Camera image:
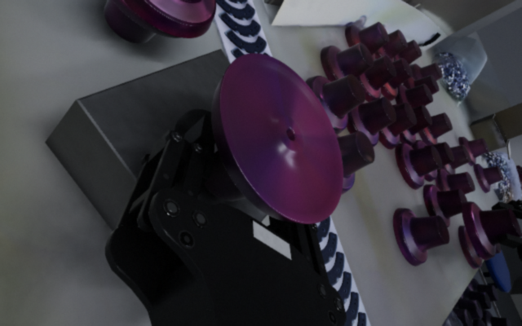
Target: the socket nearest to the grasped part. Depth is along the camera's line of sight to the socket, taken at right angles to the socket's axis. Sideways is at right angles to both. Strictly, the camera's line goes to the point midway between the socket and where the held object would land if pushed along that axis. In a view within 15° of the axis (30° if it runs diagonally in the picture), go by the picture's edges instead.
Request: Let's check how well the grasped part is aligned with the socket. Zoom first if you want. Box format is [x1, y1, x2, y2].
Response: [80, 30, 360, 310]
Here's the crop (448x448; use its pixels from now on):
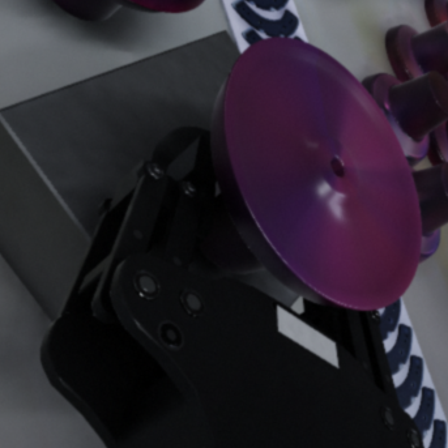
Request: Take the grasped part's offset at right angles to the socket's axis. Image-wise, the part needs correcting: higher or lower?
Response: Higher
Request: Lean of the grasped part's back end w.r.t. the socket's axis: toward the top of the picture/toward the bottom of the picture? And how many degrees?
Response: 1° down
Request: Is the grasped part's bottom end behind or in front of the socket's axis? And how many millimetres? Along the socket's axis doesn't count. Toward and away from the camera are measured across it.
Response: 13.8 mm in front
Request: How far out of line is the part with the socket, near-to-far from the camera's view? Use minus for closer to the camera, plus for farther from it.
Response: -13.8 mm
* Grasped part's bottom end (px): x=232, y=220
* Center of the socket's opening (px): x=208, y=185
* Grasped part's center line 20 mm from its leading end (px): x=273, y=199
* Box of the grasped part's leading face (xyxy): [185, 169, 273, 274]
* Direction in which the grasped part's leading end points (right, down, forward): [-0.70, 0.33, 0.64]
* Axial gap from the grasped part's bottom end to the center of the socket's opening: 16.0 mm
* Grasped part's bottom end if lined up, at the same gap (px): x=235, y=168
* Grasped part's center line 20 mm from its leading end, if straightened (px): x=272, y=199
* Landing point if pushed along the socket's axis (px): x=204, y=235
